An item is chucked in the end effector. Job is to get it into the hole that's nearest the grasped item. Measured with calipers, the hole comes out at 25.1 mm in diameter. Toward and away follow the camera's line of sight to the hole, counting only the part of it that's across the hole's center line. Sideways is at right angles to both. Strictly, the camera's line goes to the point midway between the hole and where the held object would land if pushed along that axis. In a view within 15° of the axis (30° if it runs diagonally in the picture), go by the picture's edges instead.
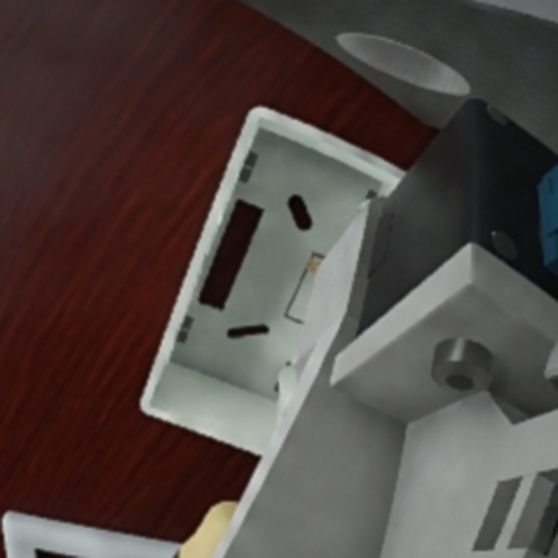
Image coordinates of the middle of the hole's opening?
(404, 64)
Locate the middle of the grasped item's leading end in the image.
(245, 510)
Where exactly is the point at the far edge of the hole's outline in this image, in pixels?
(400, 78)
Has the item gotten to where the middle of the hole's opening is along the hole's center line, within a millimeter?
no
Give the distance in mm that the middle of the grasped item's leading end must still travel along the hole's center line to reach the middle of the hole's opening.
111.5 mm
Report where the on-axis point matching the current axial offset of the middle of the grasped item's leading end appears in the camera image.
(226, 501)
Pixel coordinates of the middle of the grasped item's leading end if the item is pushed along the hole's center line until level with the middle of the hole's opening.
(430, 75)
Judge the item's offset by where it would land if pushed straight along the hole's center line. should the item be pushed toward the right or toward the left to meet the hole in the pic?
toward the left
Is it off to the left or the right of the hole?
right
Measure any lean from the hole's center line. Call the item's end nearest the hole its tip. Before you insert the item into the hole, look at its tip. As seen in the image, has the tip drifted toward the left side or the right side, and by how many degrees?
The right side, 2 degrees
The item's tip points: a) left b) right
b
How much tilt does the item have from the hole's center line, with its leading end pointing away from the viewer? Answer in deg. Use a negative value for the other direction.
13
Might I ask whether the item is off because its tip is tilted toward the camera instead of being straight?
No
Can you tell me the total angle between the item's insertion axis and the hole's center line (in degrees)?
13°
